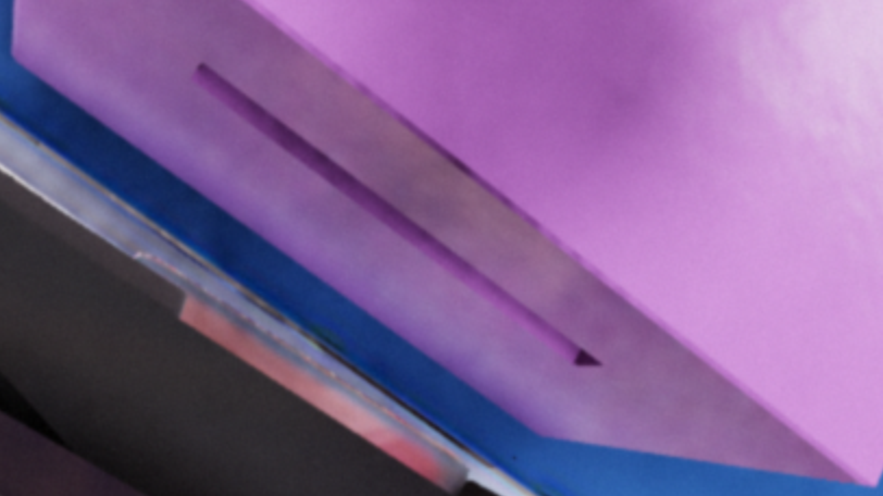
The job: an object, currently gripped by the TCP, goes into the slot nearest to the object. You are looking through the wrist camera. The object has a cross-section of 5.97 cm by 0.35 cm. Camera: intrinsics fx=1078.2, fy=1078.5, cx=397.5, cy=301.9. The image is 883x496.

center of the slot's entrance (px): (404, 227)
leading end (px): (313, 363)
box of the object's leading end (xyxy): [140, 248, 472, 465]
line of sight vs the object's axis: 82.2 degrees
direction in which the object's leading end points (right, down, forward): [0.50, -0.84, 0.22]
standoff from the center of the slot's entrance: 17.8 mm
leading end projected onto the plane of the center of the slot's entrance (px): (378, 262)

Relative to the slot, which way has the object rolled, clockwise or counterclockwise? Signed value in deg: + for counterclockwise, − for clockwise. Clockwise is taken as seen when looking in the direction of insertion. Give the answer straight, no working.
-2.1

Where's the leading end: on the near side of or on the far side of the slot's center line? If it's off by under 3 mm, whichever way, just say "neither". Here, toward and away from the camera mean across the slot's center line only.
far side

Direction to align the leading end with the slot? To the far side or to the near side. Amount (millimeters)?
near side, 22.1 mm

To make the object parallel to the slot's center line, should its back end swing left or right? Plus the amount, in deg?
left, 1.2 degrees

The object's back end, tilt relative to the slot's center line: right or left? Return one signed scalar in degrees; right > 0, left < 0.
1.2
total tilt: 1.4 degrees
